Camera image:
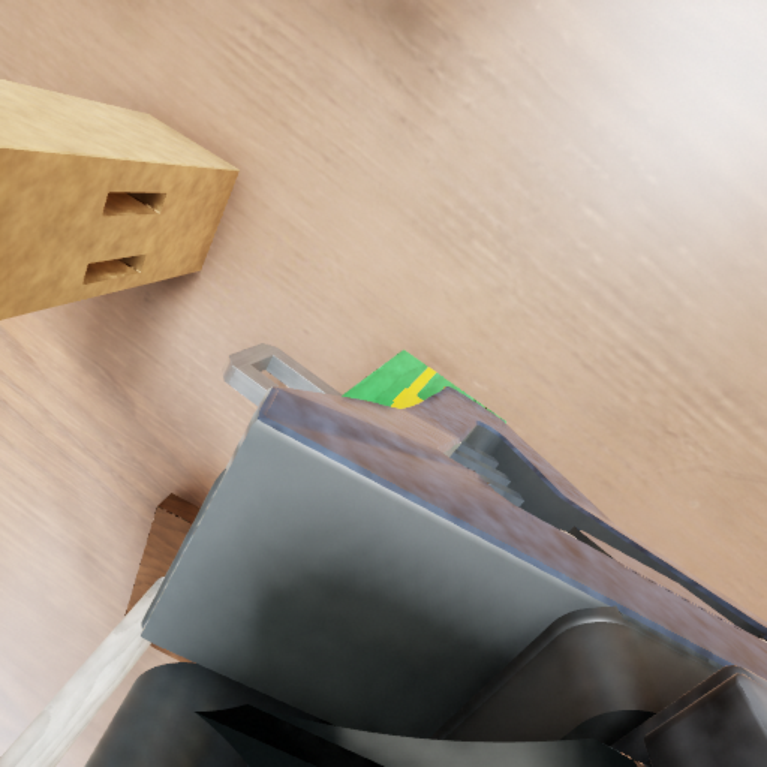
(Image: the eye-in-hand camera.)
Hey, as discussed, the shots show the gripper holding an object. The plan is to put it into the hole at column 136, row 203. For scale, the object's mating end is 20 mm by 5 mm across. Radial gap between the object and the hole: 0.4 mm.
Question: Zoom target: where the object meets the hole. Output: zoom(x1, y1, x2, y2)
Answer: zoom(10, 90, 360, 440)
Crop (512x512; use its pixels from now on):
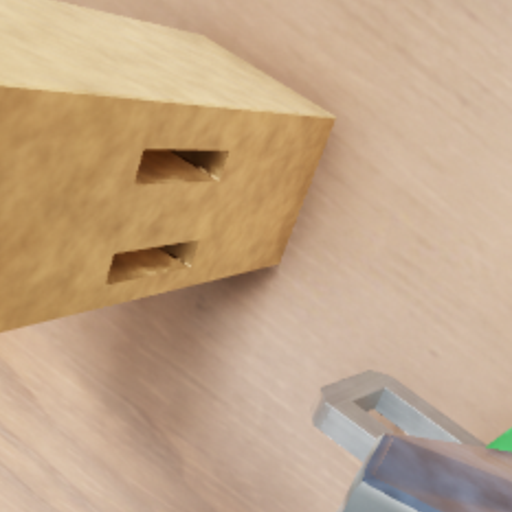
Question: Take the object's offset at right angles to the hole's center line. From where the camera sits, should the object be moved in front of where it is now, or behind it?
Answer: in front
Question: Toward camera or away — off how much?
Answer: 5.3 mm away from the camera.
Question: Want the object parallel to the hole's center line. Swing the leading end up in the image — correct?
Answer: No
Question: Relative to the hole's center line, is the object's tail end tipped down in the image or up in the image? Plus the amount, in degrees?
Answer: Down, 4 degrees
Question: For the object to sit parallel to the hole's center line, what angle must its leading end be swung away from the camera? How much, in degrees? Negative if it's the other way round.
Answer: -6
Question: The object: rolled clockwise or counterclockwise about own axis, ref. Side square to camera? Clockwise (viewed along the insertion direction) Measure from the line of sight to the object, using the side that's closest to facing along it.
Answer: Counterclockwise
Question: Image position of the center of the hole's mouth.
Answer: (184, 166)
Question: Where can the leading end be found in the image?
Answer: (340, 388)
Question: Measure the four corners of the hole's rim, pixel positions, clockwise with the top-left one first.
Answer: (143, 149), (229, 150), (219, 180), (133, 185)
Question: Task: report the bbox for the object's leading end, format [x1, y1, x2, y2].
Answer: [303, 366, 373, 412]
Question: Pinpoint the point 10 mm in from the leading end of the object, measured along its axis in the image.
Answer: (387, 423)
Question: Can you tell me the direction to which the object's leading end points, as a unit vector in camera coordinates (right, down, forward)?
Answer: [-0.81, -0.58, 0.11]
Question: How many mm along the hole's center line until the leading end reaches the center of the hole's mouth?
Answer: 38.5 mm
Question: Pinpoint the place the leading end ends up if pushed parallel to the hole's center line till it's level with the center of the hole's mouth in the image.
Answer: (142, 267)
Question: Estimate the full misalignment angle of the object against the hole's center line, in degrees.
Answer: 7 degrees
